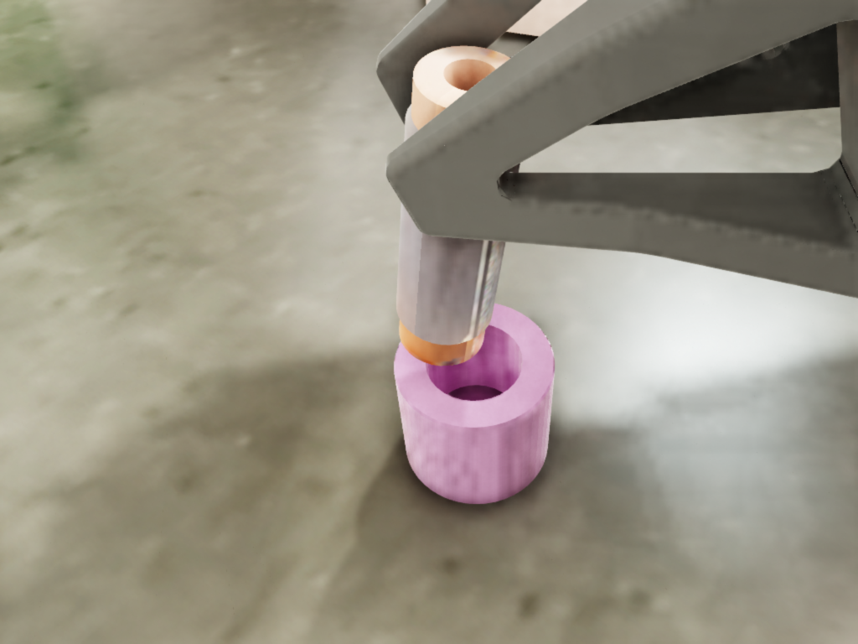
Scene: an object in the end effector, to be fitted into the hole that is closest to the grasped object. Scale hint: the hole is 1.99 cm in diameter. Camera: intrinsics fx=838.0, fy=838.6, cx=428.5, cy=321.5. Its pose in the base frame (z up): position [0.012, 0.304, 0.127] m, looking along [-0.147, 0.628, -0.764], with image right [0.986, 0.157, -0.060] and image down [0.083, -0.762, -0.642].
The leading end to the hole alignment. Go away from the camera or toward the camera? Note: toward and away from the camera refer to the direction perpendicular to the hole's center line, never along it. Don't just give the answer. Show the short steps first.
Leading end at (441, 333), hole at (473, 360)
Gap along the axis ≈ 11.2 mm
Pushed straight in, it lands at (444, 368)
Its miss has a component of 6.4 px toward the camera
Scale that way ≈ 3.91 px/mm
Offset = 6.4 / 3.91 = 1.6 mm
Answer: Away

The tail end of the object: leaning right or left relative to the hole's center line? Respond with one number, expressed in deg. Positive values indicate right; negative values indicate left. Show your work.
Leading end at (441, 333)
50 mm back along its center line: (466, 119)
If it were straight, that would be at (425, 119)
The difference has a component of 41.1 px right
At about 6.76 px/mm, that's 41.1 / 6.76 = 6.1 mm
Its tail end leans asin(6.1 / 50) = 7° that way, so its leading end points left
Answer: +7

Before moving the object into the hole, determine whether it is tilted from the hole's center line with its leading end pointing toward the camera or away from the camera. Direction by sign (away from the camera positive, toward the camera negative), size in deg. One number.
0

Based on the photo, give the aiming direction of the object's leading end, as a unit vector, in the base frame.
[-0.12, -0.02, -0.99]

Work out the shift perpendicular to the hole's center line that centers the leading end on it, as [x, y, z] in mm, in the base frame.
[5.8, 2.7, 0.0]

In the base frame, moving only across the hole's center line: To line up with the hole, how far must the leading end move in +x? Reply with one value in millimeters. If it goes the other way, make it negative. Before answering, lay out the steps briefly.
Move right ≈ 6.1 mm, along [0.98, 0.18, 0.00]
Move away from the camera ≈ 1.6 mm, along [-0.18, 0.98, 0.00]
x: 6.1 × 0.98 + 1.6 × -0.18 = 5.7 mm
Answer: +5.7

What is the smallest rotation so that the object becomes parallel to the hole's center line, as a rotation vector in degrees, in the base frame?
[1, -7, 0]

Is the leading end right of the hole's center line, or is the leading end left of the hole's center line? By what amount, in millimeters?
6.1 mm left

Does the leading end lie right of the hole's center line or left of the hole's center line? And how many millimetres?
6.1 mm left

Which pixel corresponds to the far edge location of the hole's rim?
(471, 323)

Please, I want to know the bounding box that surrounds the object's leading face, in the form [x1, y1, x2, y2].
[399, 301, 483, 367]

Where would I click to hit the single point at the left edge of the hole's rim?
(425, 363)

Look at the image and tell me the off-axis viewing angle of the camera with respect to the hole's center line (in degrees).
37

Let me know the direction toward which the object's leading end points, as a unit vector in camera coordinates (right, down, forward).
[-0.06, 0.64, 0.76]
